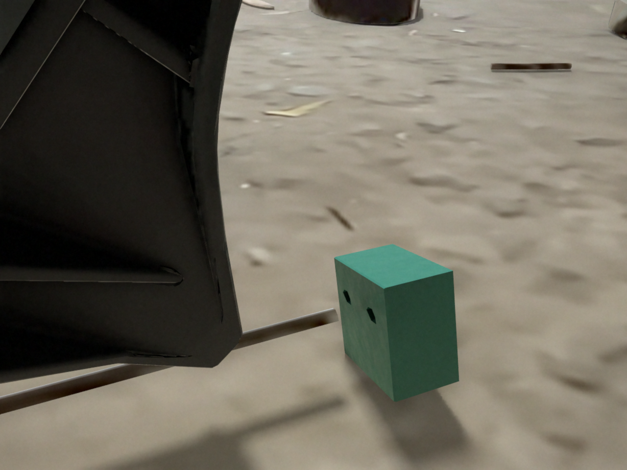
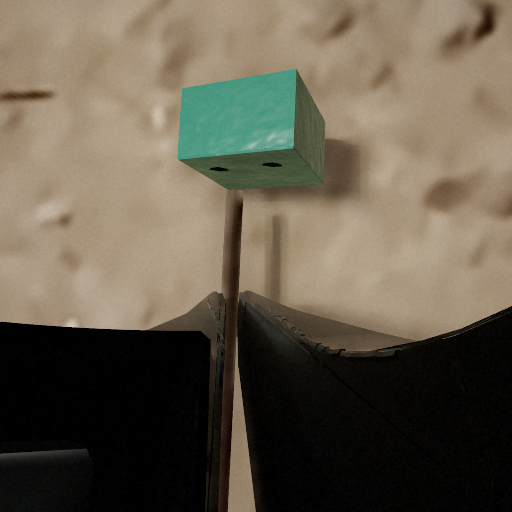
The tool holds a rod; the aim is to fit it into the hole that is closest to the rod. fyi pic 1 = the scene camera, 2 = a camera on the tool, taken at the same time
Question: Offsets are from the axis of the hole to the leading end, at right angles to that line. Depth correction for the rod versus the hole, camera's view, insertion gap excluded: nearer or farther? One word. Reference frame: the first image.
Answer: farther
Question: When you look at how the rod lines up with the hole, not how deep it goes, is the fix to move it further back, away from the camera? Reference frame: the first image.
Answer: Yes
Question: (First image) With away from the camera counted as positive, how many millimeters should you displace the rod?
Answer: 3.0 mm
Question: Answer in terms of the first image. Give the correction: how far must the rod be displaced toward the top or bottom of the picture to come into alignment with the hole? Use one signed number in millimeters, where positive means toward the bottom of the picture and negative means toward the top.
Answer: -4.1 mm
